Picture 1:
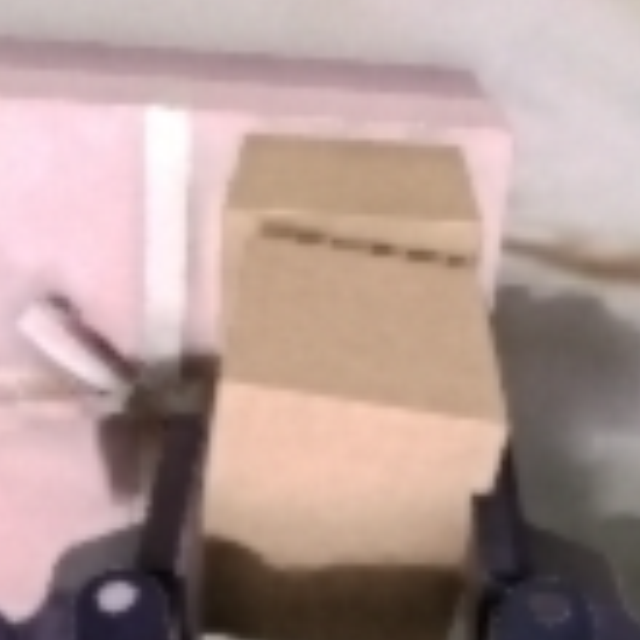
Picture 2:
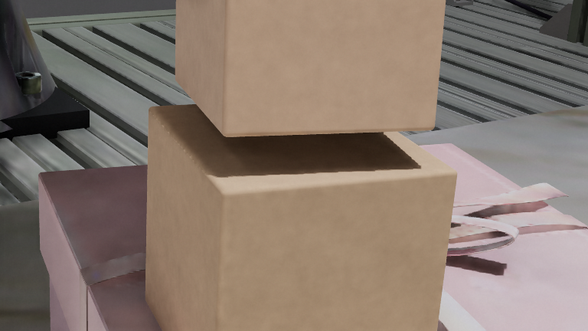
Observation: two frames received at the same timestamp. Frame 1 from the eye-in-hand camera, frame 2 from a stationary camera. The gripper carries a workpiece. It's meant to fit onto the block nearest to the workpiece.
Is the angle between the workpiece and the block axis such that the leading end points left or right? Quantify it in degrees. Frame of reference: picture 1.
0°

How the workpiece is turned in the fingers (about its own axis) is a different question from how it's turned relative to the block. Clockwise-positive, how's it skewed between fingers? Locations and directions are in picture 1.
+10°

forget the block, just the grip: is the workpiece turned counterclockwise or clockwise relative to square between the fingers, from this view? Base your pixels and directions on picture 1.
clockwise

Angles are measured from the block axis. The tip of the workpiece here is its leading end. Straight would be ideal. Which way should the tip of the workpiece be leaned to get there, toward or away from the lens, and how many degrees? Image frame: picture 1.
Away from the lens, 4°

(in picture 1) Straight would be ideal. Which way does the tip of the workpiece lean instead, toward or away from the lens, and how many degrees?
Toward the lens, 4°

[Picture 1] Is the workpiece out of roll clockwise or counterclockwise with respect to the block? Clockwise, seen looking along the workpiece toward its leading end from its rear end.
clockwise

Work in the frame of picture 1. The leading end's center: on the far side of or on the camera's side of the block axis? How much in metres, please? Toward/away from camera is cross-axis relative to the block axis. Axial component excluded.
far side, 0.001 m

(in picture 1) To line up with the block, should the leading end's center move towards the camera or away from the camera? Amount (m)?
towards, 0.001 m
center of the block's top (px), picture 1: [343, 344]
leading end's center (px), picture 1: [341, 364]
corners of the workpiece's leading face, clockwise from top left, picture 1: [248, 231], [480, 268], [424, 481], [218, 450]
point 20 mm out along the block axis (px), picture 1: [342, 397]
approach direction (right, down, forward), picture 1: [0.05, -0.42, 0.90]
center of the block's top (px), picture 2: [293, 135]
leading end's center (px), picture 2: [294, 104]
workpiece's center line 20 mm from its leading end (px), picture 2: [299, 7]
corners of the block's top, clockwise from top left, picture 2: [146, 105], [346, 95], [461, 171], [222, 191]
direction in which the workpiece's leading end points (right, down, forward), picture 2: [-0.05, 0.96, 0.28]
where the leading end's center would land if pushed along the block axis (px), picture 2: [292, 134]
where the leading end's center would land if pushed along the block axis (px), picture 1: [342, 347]

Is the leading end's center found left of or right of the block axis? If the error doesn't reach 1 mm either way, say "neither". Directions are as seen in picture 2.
neither
